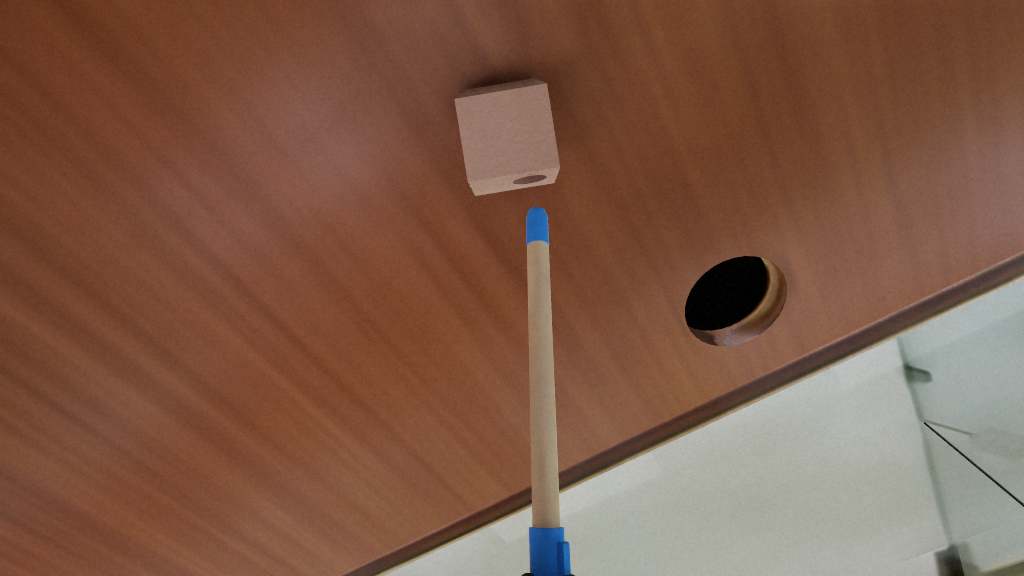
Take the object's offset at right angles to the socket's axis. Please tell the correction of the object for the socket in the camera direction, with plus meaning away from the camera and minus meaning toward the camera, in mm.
+9.4 mm
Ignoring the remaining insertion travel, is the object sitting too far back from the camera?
No.
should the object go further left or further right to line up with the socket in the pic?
further left
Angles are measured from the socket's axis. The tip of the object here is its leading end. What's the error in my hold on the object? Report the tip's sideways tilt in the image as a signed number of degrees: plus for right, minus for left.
6°
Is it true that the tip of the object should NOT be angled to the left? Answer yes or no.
no
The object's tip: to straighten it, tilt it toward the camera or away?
Toward, by 26°.
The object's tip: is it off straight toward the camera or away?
Away, by 26°.
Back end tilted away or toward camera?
toward
